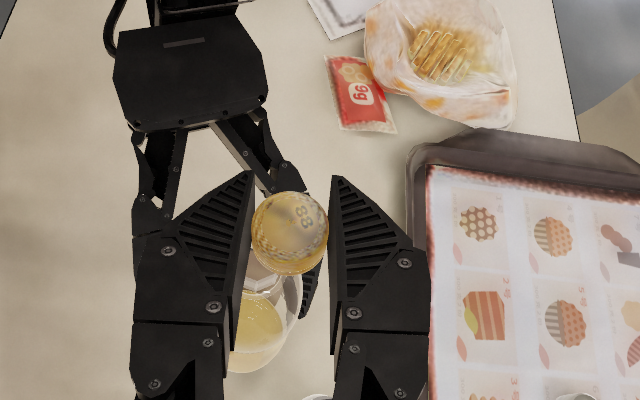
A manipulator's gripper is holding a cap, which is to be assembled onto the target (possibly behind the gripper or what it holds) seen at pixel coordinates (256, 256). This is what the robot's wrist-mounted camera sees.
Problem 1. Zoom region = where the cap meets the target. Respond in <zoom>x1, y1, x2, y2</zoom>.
<zoom>180, 110, 390, 320</zoom>
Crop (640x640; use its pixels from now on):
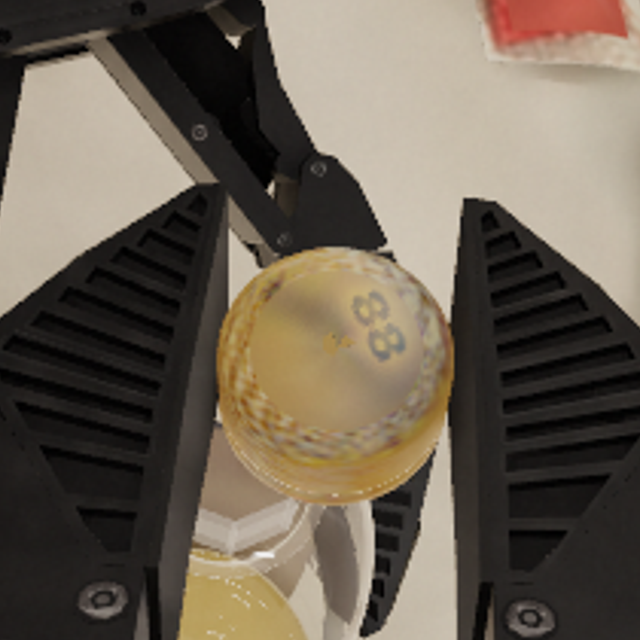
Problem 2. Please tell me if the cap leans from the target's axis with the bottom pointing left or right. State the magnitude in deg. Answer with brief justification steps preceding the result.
Bottom at [333, 396]
10 mm back along its center line: [335, 368]
If it were straight, that would be at [342, 369]
The difference has a component of 6.6 px left
At about 7.72 px/mm, that's 6.6 / 7.72 = 0.9 mm
Its back end leans asin(0.9 / 10) = 5° that way, so its bottom points right
Final answer: right, 5°
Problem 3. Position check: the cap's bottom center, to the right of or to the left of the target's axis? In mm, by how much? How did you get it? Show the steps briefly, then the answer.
Bottom at [333, 396], target at [234, 447]
Gap along the axis ≈ 23.7 mm
Pushed straight on, it lands at [315, 453]
Its miss has a component of 80.1 px right
Scale that way ≈ 6.76 px/mm
Offset = 80.1 / 6.76 = 11.8 mm
Final answer: right, 11.8 mm
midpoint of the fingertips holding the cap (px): [341, 278]
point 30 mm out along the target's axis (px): [247, 372]
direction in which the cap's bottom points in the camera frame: [-0.08, 0.43, 0.90]
